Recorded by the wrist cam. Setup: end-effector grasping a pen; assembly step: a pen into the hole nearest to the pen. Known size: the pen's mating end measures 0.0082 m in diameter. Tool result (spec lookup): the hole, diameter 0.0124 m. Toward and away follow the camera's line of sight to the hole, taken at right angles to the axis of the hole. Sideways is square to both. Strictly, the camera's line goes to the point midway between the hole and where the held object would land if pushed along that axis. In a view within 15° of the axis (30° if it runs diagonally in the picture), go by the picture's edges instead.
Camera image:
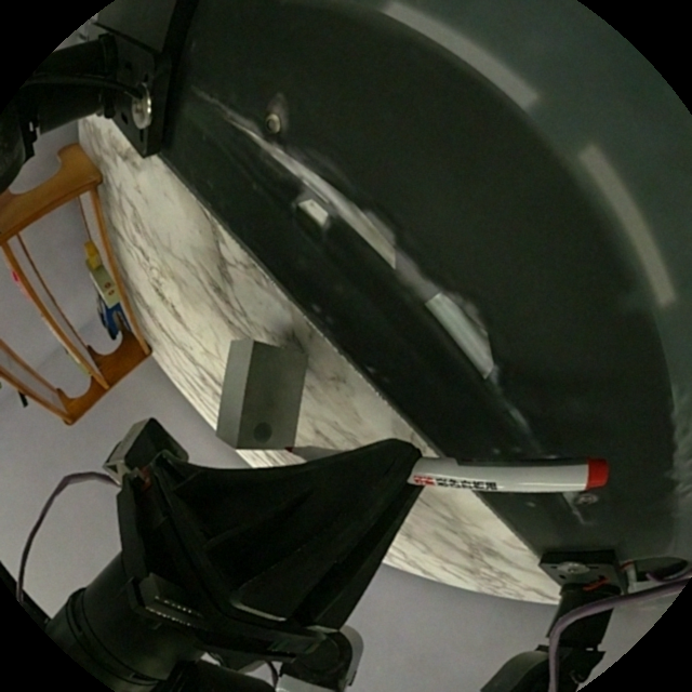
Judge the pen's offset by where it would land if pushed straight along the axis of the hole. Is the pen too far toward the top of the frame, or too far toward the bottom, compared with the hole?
Too far toward the bottom

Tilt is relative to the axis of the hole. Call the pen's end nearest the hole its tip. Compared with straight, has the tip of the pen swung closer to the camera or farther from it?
closer

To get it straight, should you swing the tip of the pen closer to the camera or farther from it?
farther

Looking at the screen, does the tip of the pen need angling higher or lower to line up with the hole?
Higher

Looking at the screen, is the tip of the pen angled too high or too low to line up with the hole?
Too low

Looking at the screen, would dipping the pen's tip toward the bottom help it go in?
No
